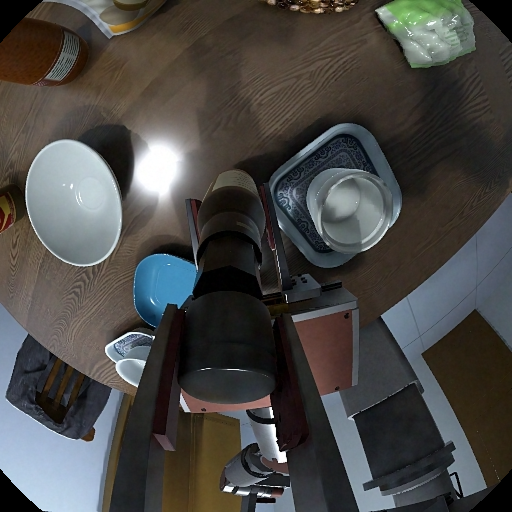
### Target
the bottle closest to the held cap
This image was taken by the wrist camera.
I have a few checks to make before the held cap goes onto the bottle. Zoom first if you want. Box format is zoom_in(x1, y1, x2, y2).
zoom_in(110, 180, 340, 410)
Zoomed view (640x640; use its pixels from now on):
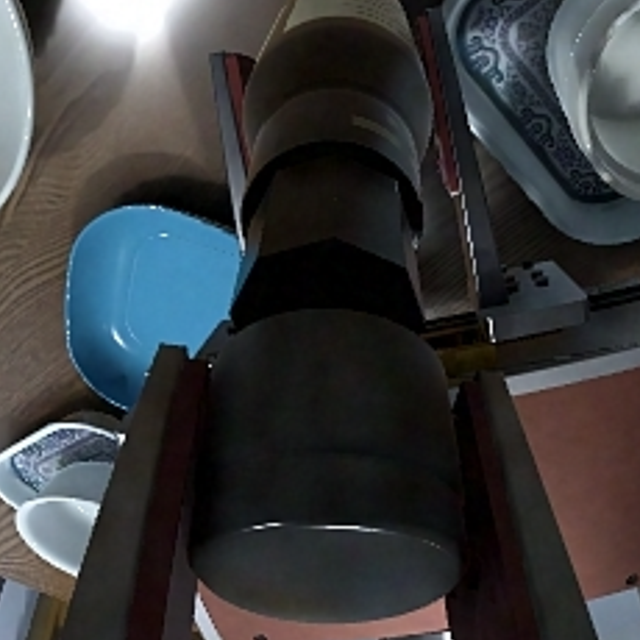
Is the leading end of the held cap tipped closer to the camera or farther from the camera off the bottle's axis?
closer
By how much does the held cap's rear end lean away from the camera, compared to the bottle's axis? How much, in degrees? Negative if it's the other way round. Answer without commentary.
5
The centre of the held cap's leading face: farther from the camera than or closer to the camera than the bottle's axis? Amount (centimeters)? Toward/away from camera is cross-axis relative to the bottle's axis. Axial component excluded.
0.83 cm farther
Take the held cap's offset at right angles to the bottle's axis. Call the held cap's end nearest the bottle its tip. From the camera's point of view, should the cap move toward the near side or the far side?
Toward the near side.
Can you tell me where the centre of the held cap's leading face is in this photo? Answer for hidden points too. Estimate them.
(328, 393)
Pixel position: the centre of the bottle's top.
(327, 320)
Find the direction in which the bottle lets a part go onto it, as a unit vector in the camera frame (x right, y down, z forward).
[-0.08, -0.50, 0.86]
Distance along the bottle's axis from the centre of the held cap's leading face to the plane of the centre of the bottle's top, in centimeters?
0.52 cm
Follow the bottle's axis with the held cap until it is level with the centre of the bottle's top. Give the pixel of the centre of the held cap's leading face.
(329, 366)
